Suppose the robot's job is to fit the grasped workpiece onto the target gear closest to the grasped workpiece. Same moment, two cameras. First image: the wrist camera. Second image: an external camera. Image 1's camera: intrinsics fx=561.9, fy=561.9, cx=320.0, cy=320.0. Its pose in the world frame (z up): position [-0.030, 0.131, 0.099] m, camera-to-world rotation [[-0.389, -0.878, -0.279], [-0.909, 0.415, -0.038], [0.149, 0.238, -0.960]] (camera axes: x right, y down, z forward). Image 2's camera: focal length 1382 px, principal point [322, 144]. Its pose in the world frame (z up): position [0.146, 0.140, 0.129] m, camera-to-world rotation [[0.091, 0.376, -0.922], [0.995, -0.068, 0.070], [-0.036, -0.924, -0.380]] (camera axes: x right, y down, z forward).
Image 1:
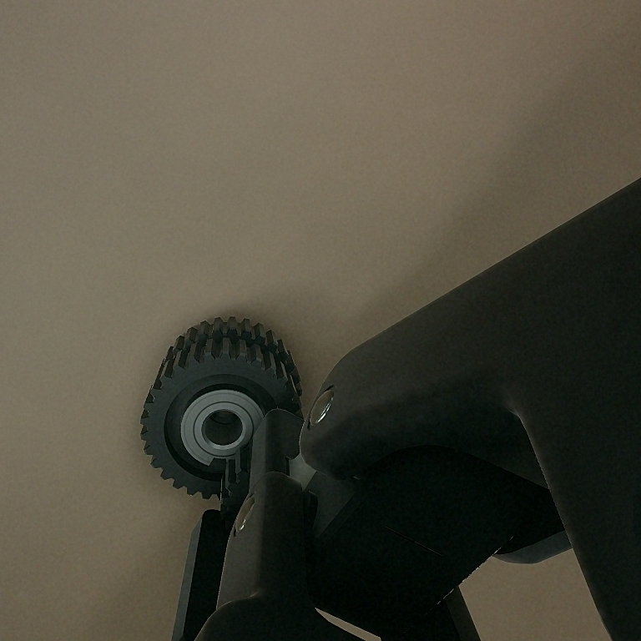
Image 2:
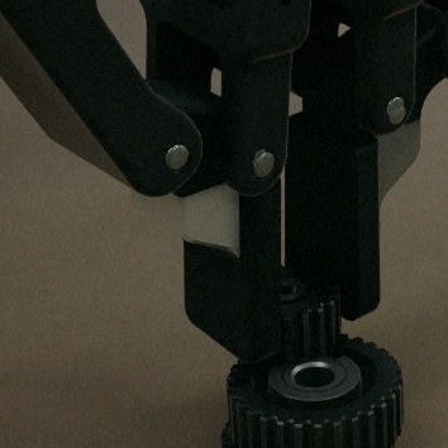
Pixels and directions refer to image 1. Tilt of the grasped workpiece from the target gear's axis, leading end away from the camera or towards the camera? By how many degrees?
0°

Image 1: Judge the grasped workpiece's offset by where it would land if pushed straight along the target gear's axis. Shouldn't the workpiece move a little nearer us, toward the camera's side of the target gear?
Yes

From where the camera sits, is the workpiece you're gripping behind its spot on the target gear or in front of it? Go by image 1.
Behind

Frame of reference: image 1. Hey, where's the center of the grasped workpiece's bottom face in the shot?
[275, 481]

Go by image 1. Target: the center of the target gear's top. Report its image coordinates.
[224, 429]

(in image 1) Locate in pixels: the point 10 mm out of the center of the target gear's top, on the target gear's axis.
[223, 452]

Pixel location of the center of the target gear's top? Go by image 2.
[314, 374]

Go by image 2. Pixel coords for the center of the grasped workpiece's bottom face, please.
[284, 332]

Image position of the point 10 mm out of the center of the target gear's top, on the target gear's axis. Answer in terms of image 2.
[311, 327]

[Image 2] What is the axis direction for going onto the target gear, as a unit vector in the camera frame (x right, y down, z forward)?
[0.04, 0.92, 0.38]

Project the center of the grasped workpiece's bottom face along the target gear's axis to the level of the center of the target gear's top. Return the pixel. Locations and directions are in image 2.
[284, 334]

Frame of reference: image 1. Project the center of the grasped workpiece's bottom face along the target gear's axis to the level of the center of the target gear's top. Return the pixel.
[275, 480]

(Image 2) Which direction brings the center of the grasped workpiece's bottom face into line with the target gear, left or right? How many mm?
right, 5.3 mm

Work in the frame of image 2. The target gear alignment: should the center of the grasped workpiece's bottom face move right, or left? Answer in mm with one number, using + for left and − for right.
-5.3
